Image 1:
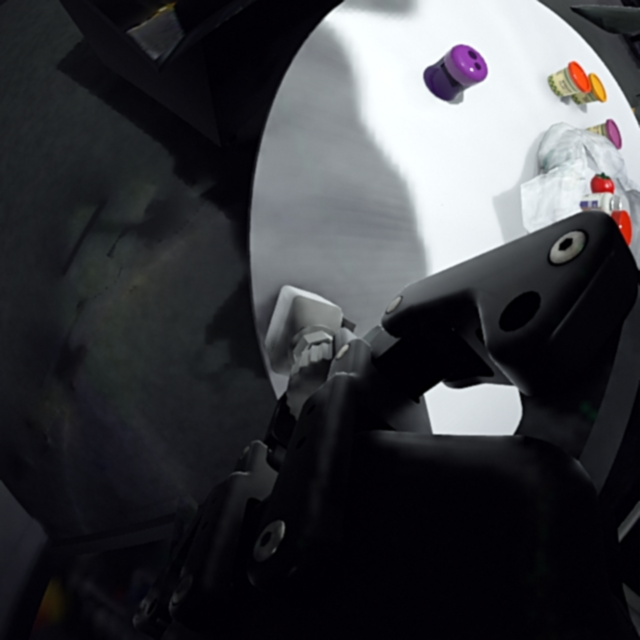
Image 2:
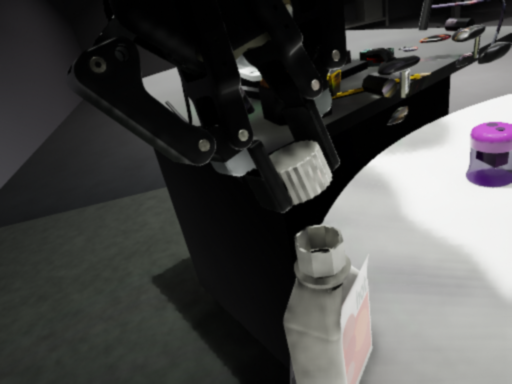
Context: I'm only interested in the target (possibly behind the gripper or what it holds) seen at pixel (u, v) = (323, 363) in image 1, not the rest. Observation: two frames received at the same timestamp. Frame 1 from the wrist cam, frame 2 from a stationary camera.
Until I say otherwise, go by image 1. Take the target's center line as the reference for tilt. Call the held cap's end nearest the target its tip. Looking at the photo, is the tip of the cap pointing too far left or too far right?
It's pointing too far right.

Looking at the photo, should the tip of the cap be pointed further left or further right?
It should be pointed further left.

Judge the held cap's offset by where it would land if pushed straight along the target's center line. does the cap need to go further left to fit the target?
no

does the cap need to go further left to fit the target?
no

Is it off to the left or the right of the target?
left

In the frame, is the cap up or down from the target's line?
It's up from the line in the frame.

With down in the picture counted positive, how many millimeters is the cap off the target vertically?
-3.9 mm

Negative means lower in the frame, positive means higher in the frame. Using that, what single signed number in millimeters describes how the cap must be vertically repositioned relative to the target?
-3.9 mm
